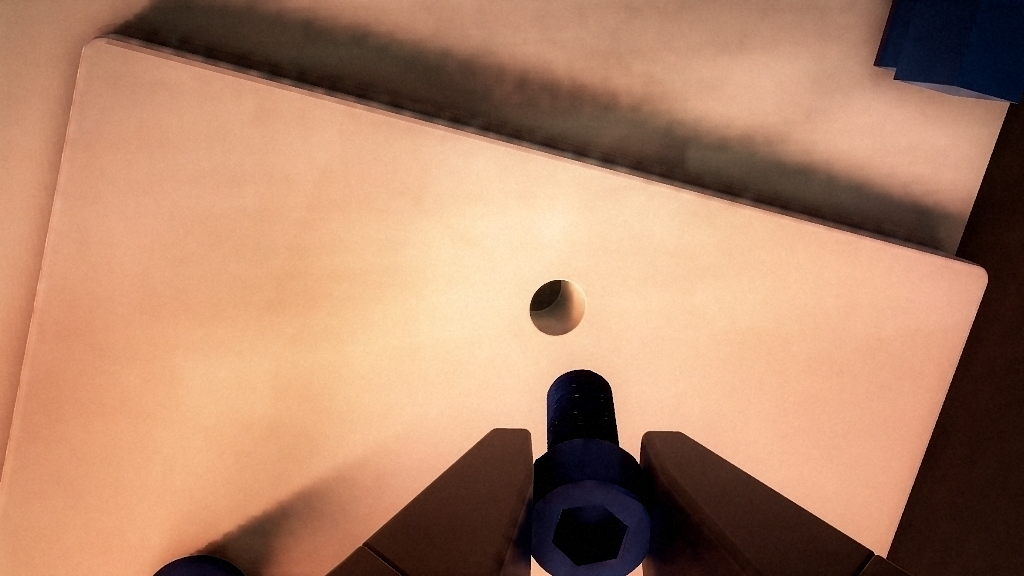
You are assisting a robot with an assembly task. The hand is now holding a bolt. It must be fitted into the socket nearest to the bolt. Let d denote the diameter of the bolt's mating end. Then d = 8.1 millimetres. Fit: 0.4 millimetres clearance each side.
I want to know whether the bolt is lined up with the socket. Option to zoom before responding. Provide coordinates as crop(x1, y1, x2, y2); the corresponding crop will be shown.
crop(410, 200, 780, 570)
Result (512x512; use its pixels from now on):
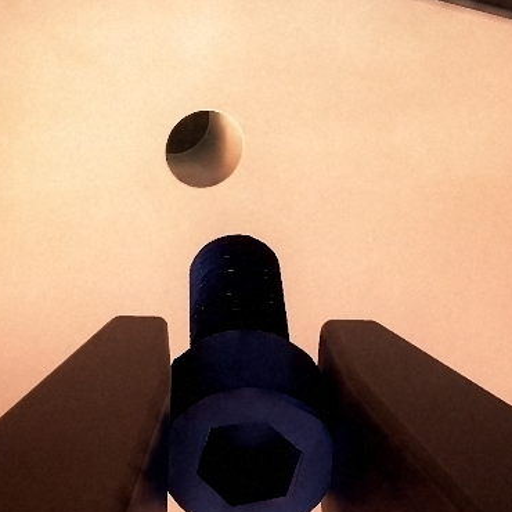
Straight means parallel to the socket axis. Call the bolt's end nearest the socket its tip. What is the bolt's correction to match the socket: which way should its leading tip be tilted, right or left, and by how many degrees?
Left, 15 degrees
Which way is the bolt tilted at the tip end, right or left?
Right
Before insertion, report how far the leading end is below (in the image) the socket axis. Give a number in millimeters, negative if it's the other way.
0.6
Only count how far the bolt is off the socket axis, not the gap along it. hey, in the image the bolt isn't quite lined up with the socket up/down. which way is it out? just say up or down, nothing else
down
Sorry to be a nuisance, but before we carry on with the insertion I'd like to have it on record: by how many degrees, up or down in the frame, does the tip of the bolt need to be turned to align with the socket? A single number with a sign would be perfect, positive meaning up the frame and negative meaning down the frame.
-7°
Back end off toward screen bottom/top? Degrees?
Toward screen bottom, 7°
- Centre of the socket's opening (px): (204, 149)
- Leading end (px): (234, 271)
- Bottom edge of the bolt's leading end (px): (233, 312)
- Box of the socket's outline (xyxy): [166, 111, 242, 186]
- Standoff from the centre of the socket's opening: 36.6 mm
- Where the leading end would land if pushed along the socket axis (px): (140, 158)
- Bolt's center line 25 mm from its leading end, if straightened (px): (334, 392)
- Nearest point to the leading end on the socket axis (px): (314, 258)
